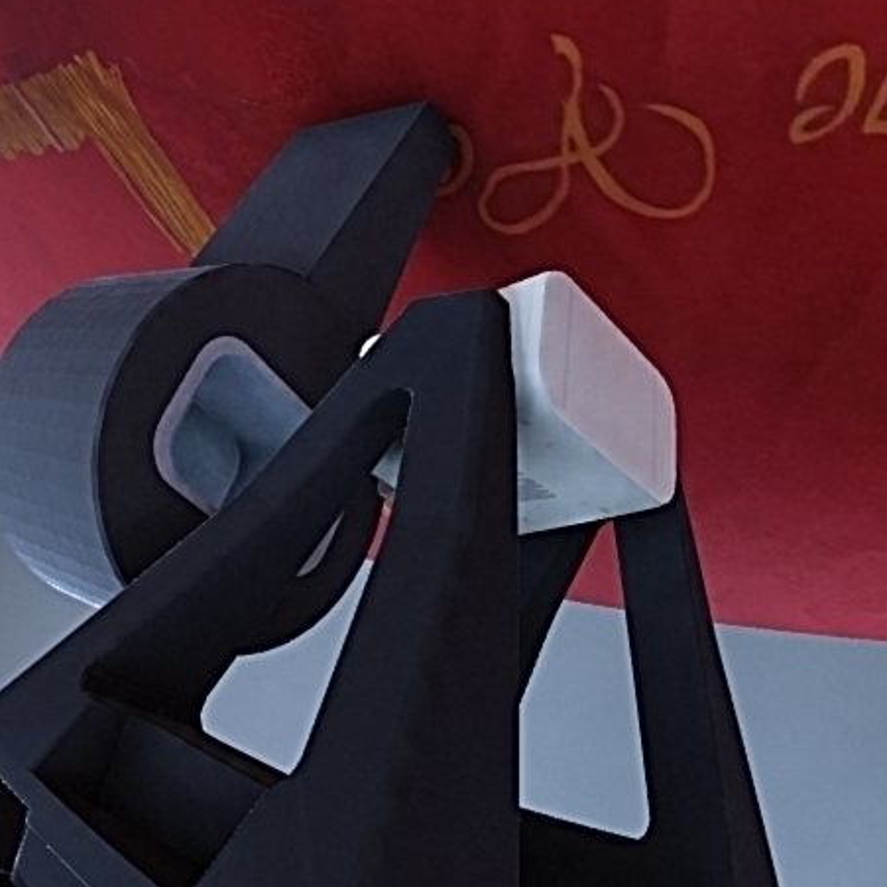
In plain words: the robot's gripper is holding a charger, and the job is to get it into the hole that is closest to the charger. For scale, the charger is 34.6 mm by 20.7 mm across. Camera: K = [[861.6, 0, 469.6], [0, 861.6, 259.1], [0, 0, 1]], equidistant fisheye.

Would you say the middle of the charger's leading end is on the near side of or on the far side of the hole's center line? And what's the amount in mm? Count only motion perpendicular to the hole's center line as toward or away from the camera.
Far side, 9 mm

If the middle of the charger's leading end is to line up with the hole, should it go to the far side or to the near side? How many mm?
Near side, 9 mm

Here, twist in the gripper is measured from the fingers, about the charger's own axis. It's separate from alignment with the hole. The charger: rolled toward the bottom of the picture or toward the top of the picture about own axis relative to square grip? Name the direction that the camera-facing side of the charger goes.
Up

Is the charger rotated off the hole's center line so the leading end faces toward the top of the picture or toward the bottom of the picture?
Down

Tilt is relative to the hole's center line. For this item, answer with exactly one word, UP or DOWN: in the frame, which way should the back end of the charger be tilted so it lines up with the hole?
DOWN

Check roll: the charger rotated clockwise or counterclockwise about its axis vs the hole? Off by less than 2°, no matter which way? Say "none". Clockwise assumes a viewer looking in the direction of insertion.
Counterclockwise

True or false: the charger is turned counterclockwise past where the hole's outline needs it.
True

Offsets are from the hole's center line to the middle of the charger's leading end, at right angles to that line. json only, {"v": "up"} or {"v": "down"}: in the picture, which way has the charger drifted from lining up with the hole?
{"v": "up"}

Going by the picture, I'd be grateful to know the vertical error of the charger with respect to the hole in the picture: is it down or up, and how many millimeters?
Up, 2 mm
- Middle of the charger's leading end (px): (355, 462)
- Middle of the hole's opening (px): (265, 462)
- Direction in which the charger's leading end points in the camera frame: [-0.79, 0.32, 0.52]
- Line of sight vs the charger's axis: 47°
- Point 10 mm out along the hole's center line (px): (310, 468)
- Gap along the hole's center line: 11 mm
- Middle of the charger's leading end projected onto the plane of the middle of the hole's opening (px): (305, 456)
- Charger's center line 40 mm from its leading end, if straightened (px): (589, 482)
